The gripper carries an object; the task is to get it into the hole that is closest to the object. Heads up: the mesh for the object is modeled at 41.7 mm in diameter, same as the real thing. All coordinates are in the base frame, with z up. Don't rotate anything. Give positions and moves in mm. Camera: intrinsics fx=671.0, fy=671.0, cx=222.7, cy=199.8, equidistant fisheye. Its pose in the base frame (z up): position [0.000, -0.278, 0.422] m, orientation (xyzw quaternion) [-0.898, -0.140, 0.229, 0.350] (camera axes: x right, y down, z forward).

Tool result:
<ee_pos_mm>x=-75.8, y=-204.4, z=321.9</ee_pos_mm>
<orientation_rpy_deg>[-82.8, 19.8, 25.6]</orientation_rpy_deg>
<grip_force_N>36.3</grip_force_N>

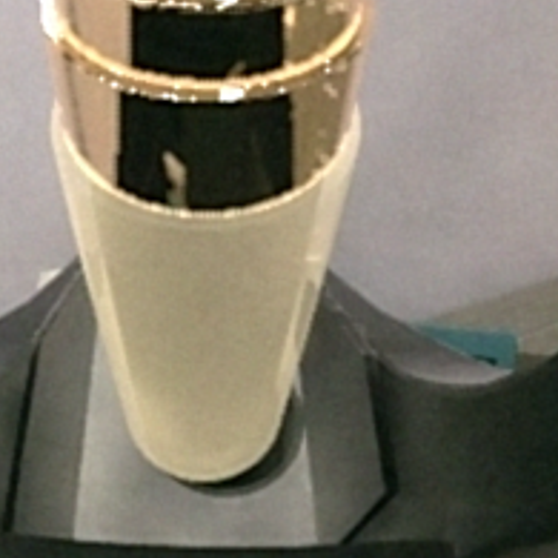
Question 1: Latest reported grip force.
36.3 N
